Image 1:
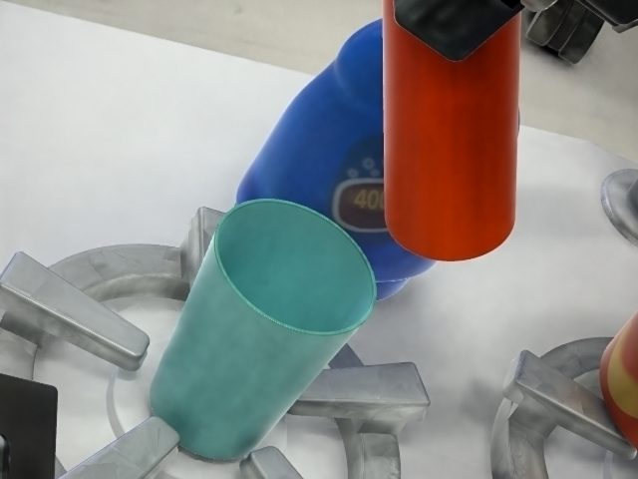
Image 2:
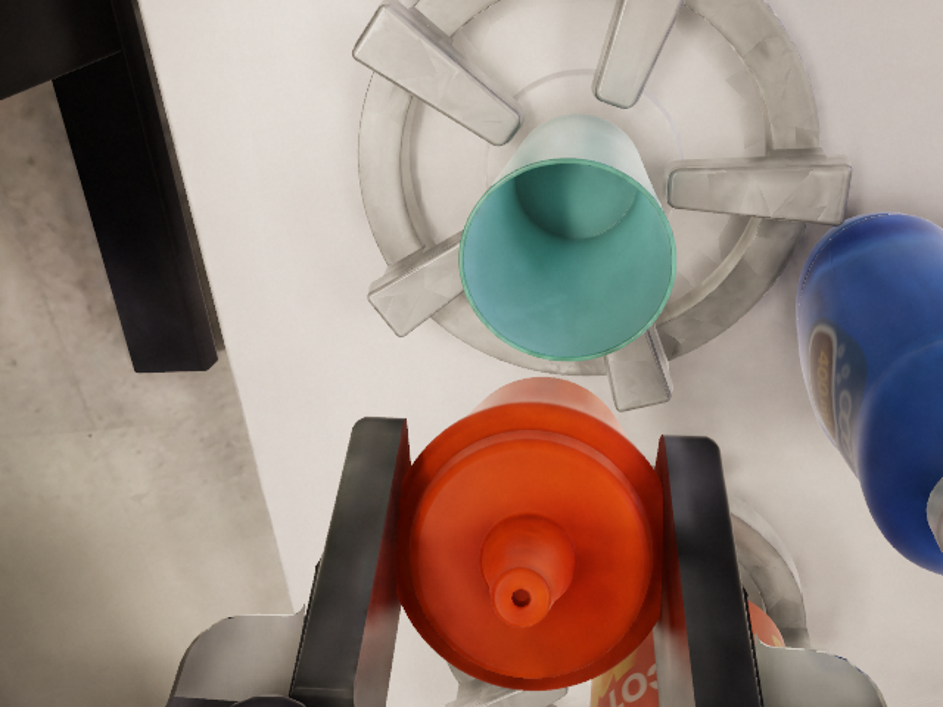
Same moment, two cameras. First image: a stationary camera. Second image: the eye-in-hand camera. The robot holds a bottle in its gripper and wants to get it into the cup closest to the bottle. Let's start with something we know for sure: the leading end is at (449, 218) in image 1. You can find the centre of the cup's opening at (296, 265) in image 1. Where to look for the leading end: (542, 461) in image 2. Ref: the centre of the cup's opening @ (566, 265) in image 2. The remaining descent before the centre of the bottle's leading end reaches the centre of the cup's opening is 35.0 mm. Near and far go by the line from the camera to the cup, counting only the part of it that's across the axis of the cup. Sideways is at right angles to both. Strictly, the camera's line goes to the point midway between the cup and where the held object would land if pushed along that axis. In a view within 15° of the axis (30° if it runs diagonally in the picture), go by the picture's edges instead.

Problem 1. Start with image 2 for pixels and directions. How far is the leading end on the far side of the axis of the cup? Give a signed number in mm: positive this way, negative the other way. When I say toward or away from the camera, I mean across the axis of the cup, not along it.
29.8
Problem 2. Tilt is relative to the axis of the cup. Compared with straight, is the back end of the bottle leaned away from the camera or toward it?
Toward the camera
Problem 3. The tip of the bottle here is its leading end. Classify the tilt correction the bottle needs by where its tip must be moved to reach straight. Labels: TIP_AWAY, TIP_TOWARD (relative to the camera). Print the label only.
TIP_TOWARD
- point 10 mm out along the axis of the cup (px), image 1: (310, 241)
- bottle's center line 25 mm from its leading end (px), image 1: (450, 148)
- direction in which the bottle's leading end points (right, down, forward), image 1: [0.04, 0.72, 0.69]
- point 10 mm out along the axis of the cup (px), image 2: (564, 281)
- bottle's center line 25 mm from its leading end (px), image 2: (540, 477)
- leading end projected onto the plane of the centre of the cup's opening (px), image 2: (551, 381)
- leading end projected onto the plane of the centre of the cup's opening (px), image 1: (394, 300)
